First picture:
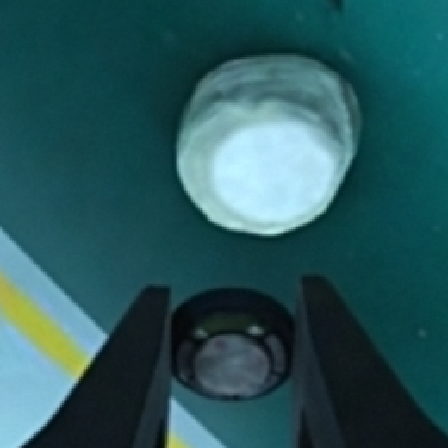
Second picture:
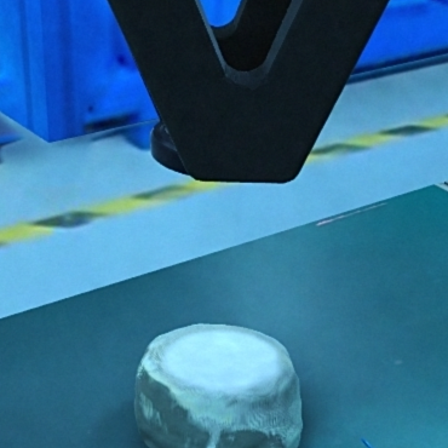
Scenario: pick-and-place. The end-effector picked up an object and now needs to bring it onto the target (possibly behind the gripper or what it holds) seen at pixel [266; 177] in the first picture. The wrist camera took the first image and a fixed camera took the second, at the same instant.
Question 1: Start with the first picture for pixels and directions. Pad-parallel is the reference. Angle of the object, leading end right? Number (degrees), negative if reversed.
0

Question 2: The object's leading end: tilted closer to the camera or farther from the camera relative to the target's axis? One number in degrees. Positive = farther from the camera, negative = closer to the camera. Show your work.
Leading end at (231, 338)
10 mm back along its center line: (230, 398)
If it were straight, that would be at (231, 401)
The difference has a component of 3.2 px closer to the camera
At about 5.91 px/mm, that's 3.2 / 5.91 = 0.5 mm
Its tail end leans asin(0.5 / 10) = 3° that way, so its leading end points farther from the camera
So: 3

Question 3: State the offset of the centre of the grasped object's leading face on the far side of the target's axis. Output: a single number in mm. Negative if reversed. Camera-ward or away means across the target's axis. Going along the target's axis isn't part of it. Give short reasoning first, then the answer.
The first picture: leading end at (231, 338), target at (266, 177)
The second picture: leading end at (208, 155), target at (218, 355)
Let g be the gap along the axis, d the offset away from the first picture's camera, and s the offset to the right in the first picture
s ≈ -4.7 mm
In the first picture it looks 18.9 mm out along the axis: 0.59 g + 0.81 d + 0.02 s = 18.9
In the second picture it looks 28.0 mm out along the axis: 0.85 g - 0.05 d - 0.52 s = 28.0
Solving: g = 30.2 mm, d = 1.5 mm
So: 1.5

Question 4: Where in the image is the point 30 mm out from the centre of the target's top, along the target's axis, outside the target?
(272, 328)

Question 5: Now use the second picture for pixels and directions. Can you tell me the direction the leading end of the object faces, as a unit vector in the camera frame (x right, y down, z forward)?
[-0.17, 0.82, 0.55]

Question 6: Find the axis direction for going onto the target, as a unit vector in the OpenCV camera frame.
[-0.11, 0.81, 0.57]

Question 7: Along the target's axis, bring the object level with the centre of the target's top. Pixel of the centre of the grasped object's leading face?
(205, 339)

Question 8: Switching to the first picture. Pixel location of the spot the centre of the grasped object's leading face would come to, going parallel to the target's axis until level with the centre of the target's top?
(233, 186)

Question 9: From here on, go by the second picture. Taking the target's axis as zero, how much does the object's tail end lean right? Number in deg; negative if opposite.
3

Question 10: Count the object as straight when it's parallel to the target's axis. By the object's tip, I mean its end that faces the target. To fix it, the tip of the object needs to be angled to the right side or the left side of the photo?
It needs to be angled to the right side.
